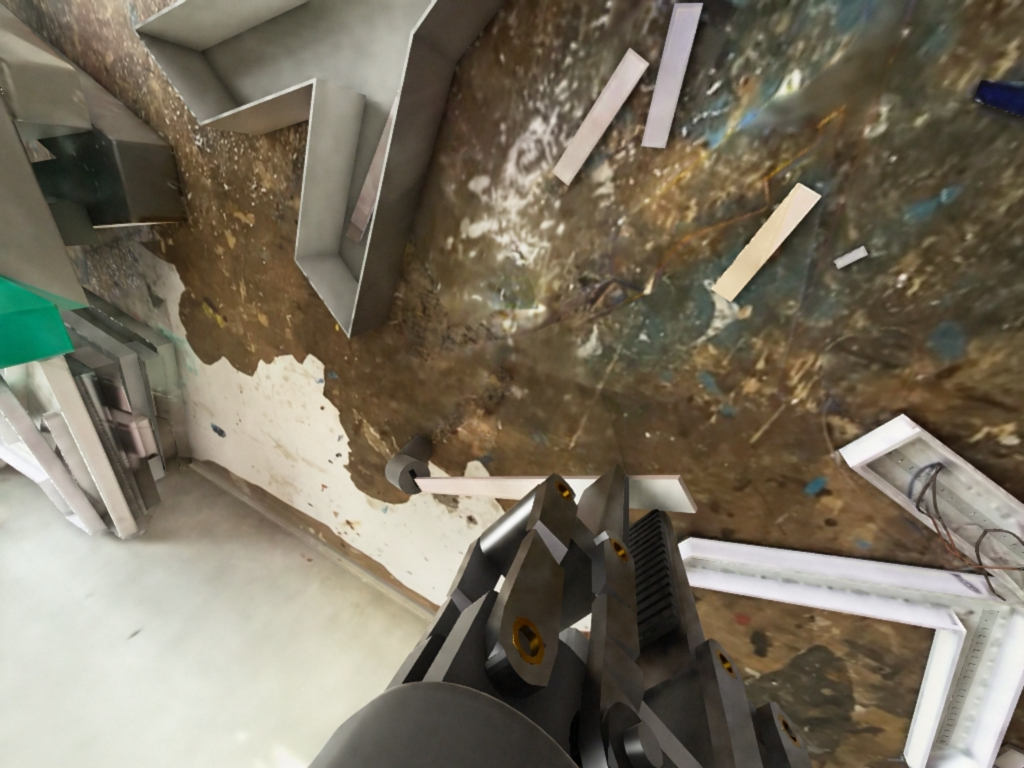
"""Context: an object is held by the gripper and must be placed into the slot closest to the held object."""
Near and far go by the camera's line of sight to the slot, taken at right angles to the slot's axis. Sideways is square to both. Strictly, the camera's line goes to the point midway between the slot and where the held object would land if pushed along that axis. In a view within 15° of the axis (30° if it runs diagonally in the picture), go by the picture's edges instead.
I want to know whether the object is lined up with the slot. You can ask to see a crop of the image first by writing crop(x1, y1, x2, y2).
crop(380, 430, 480, 530)
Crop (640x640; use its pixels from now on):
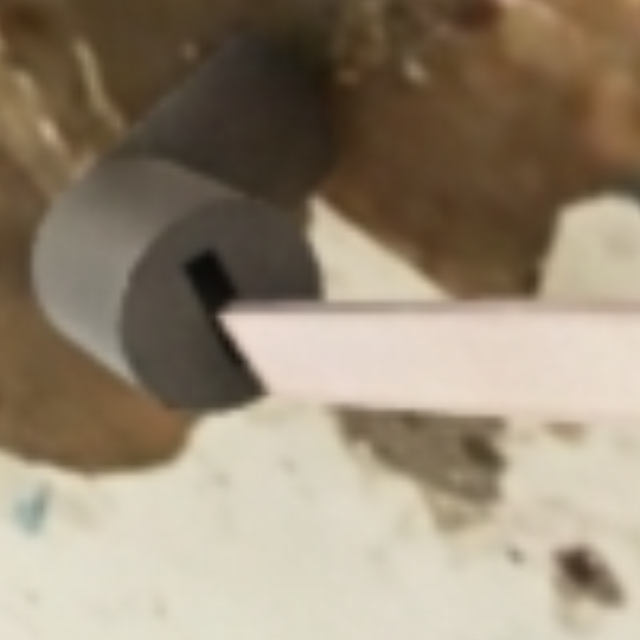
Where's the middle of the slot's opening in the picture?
[223, 307]
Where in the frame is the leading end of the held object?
[253, 350]
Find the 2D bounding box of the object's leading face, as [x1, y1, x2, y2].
[217, 301, 289, 399]
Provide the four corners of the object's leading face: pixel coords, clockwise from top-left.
[217, 313], [232, 301], [289, 388], [275, 399]
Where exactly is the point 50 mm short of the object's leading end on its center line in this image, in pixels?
[398, 355]
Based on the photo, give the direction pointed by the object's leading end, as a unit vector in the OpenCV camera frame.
[-0.58, 0.20, 0.79]
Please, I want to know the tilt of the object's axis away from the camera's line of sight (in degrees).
22.0°
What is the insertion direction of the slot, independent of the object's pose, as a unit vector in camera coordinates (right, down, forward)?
[-0.55, 0.03, 0.84]
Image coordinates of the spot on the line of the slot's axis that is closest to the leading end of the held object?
[248, 321]
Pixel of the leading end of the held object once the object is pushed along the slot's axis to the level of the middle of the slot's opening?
[229, 336]
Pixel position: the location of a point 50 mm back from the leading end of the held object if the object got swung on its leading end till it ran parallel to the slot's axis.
[382, 428]
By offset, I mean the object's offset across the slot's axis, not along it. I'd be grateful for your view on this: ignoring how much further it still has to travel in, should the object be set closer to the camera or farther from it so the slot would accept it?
closer
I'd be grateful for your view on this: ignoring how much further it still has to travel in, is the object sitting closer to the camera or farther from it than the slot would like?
farther
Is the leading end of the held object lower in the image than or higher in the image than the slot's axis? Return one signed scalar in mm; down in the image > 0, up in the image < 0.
3.2
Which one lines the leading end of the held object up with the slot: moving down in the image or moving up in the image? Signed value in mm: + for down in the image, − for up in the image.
-3.2
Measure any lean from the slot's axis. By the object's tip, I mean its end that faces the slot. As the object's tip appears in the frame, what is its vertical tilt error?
Tip tilted down
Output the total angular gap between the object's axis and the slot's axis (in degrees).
10.7°
